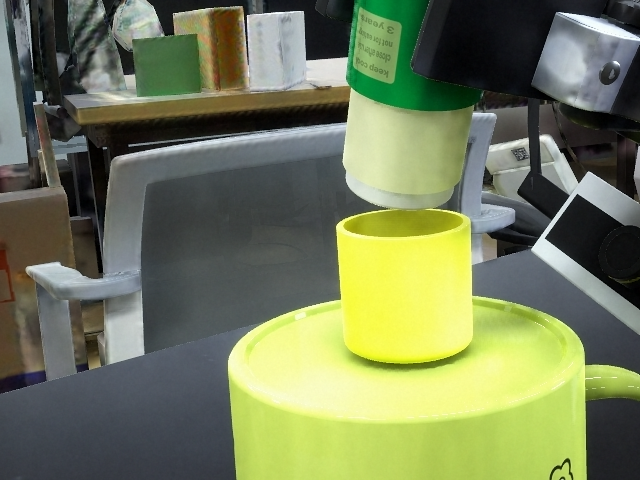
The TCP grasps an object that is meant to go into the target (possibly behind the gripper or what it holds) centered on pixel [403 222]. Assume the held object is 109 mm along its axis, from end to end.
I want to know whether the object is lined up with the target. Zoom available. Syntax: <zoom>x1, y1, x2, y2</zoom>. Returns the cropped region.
<zoom>240, 0, 580, 340</zoom>
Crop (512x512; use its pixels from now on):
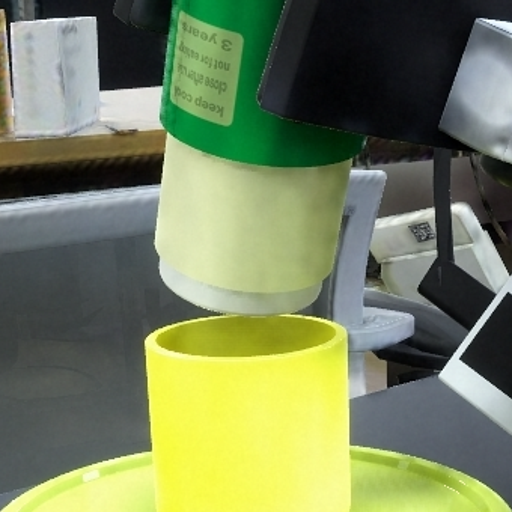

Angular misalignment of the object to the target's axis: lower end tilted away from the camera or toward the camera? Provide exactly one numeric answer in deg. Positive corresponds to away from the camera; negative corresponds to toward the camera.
16

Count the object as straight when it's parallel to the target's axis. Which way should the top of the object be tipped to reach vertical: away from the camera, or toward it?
away

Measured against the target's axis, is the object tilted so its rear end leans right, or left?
right

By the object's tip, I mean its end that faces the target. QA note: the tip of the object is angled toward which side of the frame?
Left

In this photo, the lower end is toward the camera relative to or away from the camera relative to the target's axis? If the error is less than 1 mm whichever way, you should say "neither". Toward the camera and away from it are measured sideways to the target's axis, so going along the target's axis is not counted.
neither

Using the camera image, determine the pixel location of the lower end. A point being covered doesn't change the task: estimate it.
[239, 280]

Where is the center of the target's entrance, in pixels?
[245, 335]

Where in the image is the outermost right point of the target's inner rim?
[337, 331]

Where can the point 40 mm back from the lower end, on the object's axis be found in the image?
[277, 23]

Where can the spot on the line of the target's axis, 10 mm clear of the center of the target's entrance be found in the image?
[243, 271]

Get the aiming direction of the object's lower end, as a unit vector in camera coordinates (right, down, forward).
[-0.09, 0.86, 0.50]

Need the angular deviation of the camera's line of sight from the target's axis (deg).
77°

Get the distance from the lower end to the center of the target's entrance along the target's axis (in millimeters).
9 mm

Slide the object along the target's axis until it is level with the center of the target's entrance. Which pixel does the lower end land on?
[241, 335]

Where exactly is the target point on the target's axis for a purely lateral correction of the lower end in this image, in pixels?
[243, 280]

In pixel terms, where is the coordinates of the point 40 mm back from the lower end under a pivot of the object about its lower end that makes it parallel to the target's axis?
[228, 10]
